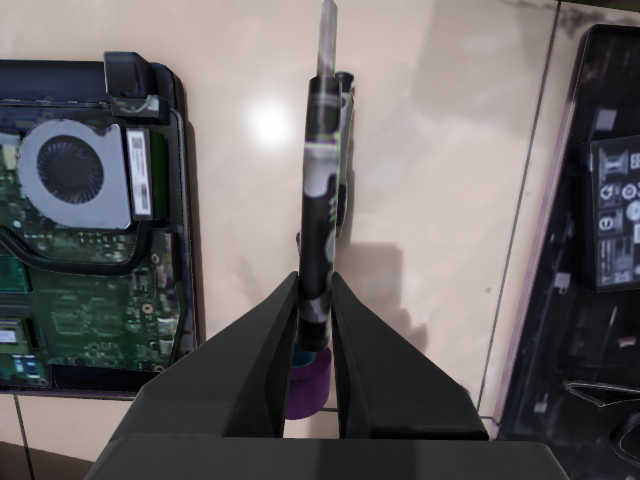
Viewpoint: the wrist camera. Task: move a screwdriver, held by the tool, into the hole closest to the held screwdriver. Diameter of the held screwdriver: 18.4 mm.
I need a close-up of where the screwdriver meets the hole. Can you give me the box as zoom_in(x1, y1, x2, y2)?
zoom_in(220, 220, 410, 410)
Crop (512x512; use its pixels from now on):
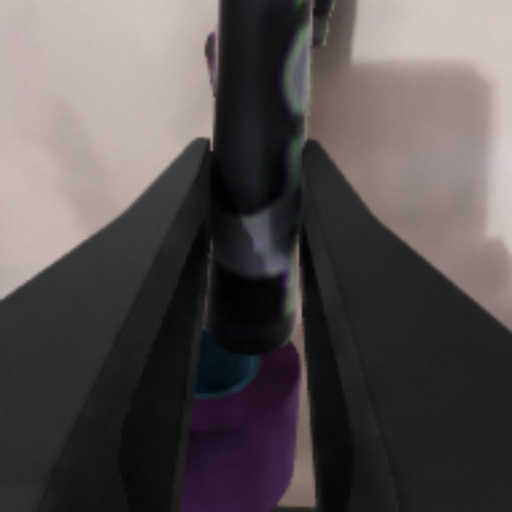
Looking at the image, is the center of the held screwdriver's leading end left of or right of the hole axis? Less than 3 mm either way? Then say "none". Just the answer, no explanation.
right
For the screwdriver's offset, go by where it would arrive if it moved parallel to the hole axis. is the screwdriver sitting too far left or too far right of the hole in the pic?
too far right
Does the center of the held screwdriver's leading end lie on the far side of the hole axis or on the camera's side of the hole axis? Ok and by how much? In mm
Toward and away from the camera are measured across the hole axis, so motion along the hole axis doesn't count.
camera's side, 0.9 mm
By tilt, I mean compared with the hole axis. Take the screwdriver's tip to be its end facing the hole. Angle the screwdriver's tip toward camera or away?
toward
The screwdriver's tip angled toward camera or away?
away
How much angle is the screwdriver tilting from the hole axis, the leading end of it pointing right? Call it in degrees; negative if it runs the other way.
+1
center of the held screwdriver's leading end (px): (250, 325)
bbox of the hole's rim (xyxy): [156, 329, 253, 393]
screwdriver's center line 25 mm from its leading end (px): (255, 215)
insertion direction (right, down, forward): [-0.05, 0.98, 0.17]
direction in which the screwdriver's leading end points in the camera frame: [-0.05, 0.95, 0.32]
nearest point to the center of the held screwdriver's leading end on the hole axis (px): (206, 321)
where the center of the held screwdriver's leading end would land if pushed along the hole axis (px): (248, 362)
